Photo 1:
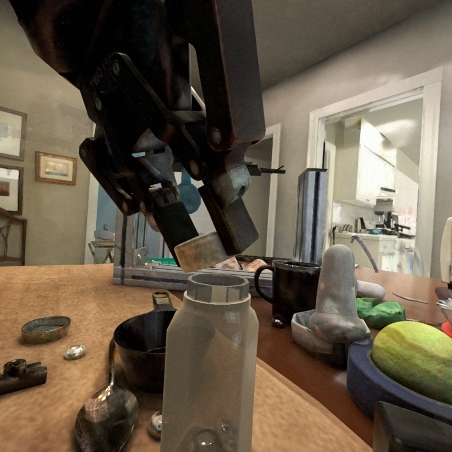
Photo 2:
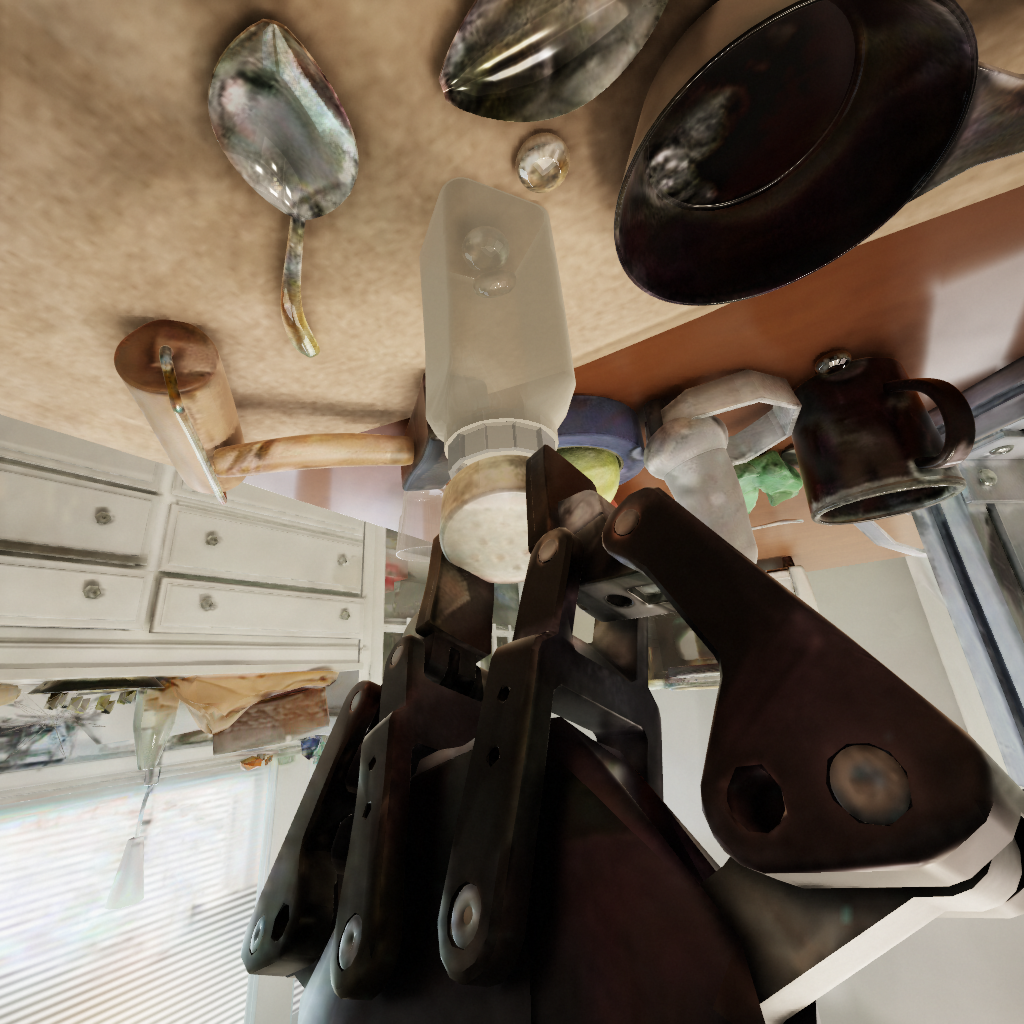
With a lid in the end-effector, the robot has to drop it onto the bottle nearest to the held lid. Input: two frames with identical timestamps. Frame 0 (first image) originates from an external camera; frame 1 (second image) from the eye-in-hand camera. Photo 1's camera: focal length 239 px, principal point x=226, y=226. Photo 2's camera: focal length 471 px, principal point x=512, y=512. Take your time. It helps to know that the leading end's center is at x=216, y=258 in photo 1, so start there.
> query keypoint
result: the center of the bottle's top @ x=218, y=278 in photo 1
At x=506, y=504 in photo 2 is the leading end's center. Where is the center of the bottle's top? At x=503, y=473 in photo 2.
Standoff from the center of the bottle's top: 12 mm

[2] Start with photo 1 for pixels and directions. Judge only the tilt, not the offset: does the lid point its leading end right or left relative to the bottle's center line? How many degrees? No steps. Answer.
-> Right, 25°

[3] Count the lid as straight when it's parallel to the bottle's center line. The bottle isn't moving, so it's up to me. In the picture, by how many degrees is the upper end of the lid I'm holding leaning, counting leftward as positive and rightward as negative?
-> 25°
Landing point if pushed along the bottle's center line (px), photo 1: x=215, y=278
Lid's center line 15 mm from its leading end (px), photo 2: x=509, y=540
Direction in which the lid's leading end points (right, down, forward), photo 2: [-0.06, -0.71, 0.70]
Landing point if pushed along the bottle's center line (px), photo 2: x=504, y=471
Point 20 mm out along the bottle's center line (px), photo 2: x=507, y=531
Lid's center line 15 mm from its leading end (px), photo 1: x=207, y=234
